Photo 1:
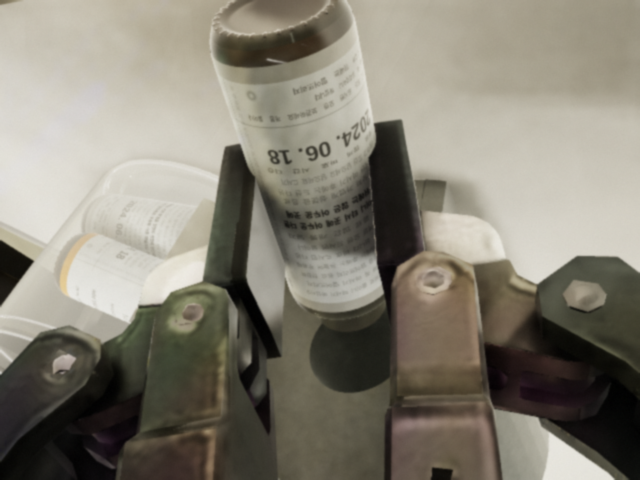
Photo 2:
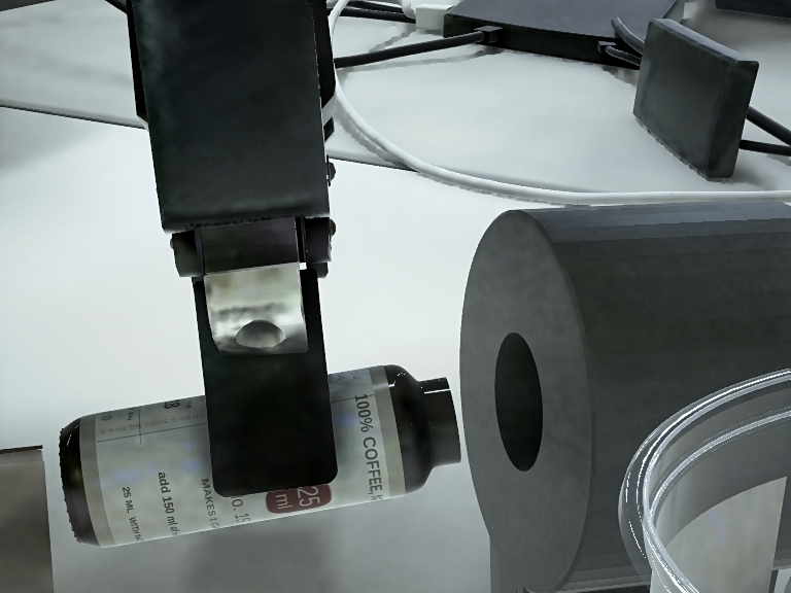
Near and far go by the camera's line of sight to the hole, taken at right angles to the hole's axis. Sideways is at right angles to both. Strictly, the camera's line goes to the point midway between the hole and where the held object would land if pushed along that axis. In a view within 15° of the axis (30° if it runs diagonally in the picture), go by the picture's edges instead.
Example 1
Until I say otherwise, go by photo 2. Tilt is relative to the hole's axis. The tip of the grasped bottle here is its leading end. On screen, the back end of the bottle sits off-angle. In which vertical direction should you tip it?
Up

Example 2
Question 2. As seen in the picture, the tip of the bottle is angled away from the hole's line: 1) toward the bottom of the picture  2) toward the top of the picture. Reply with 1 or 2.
2

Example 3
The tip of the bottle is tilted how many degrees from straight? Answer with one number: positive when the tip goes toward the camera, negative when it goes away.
+12°

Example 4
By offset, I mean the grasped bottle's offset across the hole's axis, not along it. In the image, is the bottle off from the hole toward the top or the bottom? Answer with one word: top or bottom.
bottom

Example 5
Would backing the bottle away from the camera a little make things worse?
Yes

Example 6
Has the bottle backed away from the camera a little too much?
Yes

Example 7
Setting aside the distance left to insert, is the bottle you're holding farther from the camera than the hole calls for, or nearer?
Farther
